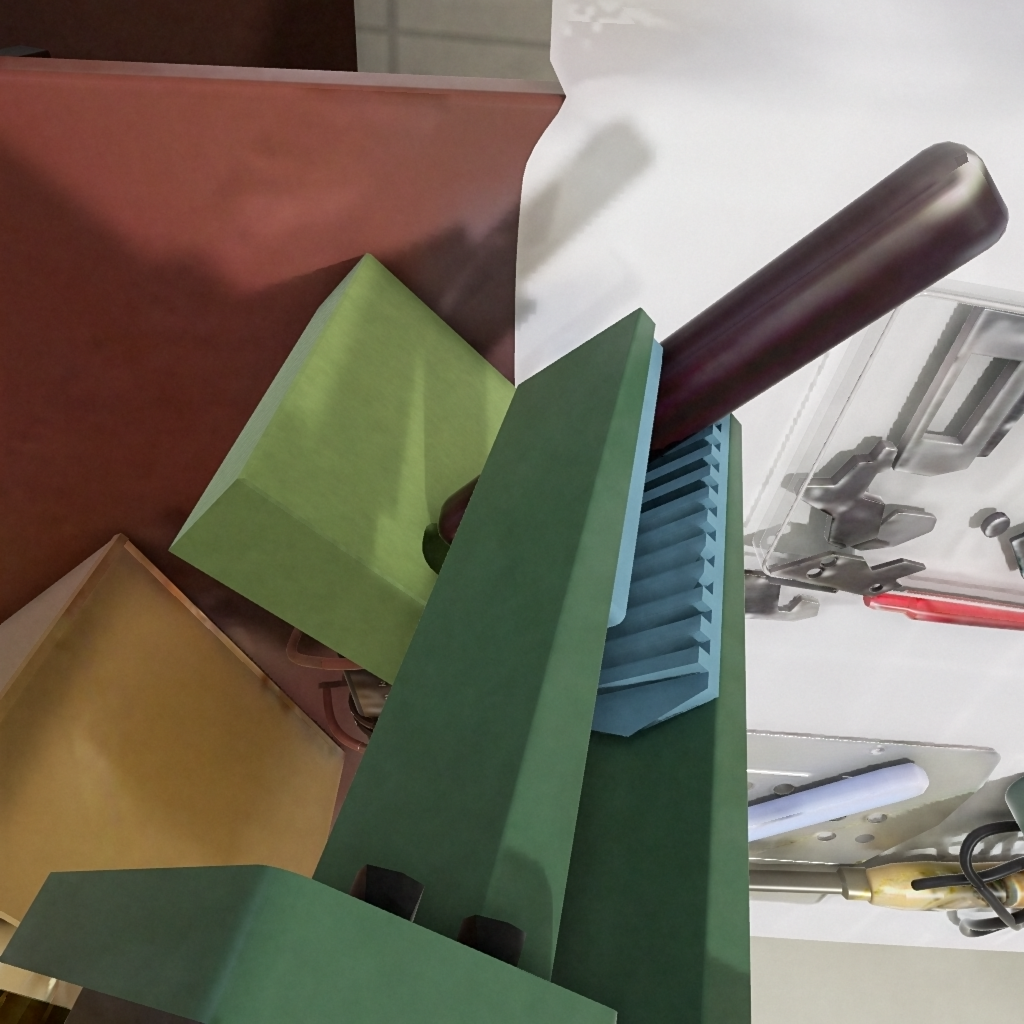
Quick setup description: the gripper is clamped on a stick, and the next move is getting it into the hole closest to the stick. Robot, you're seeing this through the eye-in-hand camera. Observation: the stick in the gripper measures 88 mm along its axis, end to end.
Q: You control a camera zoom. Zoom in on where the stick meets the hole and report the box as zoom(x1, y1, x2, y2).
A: zoom(370, 460, 540, 630)
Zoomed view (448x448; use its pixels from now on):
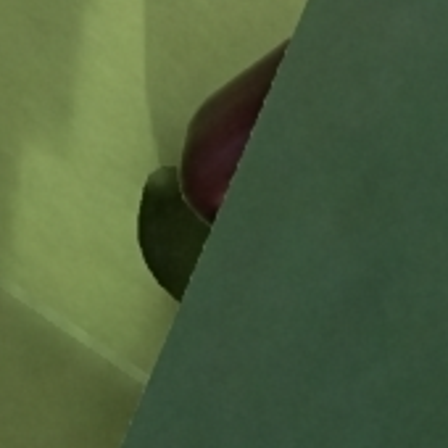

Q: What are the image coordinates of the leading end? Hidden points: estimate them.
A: [231, 209]

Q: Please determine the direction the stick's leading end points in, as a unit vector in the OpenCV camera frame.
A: [-0.73, 0.49, 0.48]

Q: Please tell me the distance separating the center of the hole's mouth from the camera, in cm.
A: 12.1 cm

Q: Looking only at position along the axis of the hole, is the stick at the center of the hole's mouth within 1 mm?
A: yes

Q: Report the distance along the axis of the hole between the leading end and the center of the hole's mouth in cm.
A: 0.06 cm

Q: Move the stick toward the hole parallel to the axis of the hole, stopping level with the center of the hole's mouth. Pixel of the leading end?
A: [224, 214]

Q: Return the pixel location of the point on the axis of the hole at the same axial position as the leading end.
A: [229, 258]

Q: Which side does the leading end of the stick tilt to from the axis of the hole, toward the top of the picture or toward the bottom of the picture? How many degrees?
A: 2 degrees up

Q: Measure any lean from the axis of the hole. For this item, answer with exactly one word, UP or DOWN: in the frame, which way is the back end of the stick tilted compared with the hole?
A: DOWN

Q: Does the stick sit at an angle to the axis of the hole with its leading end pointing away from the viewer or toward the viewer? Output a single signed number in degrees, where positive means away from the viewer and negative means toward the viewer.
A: 1

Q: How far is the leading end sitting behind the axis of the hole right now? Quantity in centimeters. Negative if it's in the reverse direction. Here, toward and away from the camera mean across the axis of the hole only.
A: 0.36

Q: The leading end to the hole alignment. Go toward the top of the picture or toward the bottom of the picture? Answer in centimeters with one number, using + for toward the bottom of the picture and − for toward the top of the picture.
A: 0.25
